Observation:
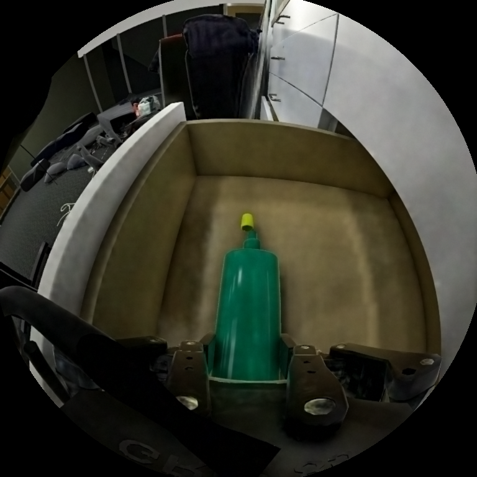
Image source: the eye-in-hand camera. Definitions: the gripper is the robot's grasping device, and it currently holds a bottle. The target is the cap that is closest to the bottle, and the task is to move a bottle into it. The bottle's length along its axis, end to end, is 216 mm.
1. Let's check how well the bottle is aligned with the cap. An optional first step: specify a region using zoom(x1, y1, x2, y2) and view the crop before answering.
zoom(210, 180, 310, 280)
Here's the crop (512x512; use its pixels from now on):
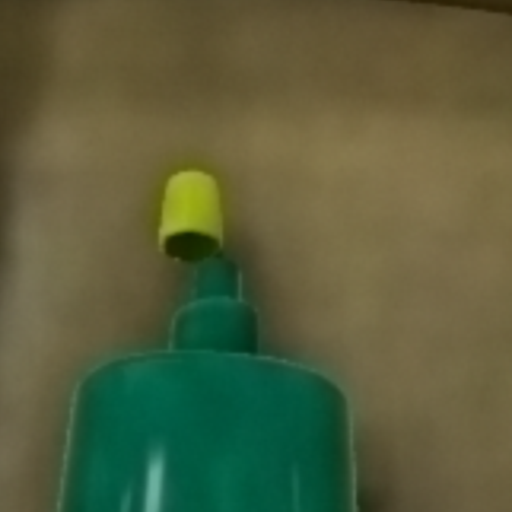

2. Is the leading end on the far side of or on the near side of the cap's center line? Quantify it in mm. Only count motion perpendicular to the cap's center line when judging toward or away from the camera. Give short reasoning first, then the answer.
Leading end at x=217, y=272, cap at x=190, y=247
Gap along the axis ≈ 3.2 mm
Pushed straight in, it lands at x=217, y=257
Its miss has a component of 10.4 px to the far side
Scale that way ≈ 2.93 px/mm
Offset = 10.4 / 2.93 = 3.5 mm
So: 3.5 mm to the far side

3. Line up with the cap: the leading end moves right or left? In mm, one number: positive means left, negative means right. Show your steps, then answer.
Leading end at x=217, y=272, cap at x=190, y=247
Gap along the axis ≈ 3.2 mm
Pushed straight in, it lands at x=217, y=257
Its miss has a component of 26.4 px right
Scale that way ≈ 5.34 px/mm
Offset = 26.4 / 5.34 = 4.9 mm
So: +4.9

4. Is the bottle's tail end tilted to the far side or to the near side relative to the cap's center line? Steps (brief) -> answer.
Leading end at x=217, y=272
30 mm back along its center line: x=213, y=412
If it were straight, that would be at x=215, y=421
The difference has a component of 8.1 px to the near side
At about 2.26 px/mm, that's 8.1 / 2.26 = 3.6 mm
Its tail end leans asin(3.6 / 30) = 7° that way, so its leading end points to the far side
So: near side

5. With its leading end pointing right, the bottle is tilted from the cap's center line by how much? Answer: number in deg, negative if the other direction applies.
+1

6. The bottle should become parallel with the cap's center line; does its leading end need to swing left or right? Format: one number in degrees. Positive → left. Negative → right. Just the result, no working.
+1
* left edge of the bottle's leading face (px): x=193, y=271
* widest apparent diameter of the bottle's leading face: 46 px
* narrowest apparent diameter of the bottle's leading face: 29 px
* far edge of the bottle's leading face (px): x=216, y=286
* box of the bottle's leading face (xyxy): [193, 257, 240, 286]
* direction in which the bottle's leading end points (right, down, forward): [0.06, -0.80, 0.60]
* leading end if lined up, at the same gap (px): x=190, y=261
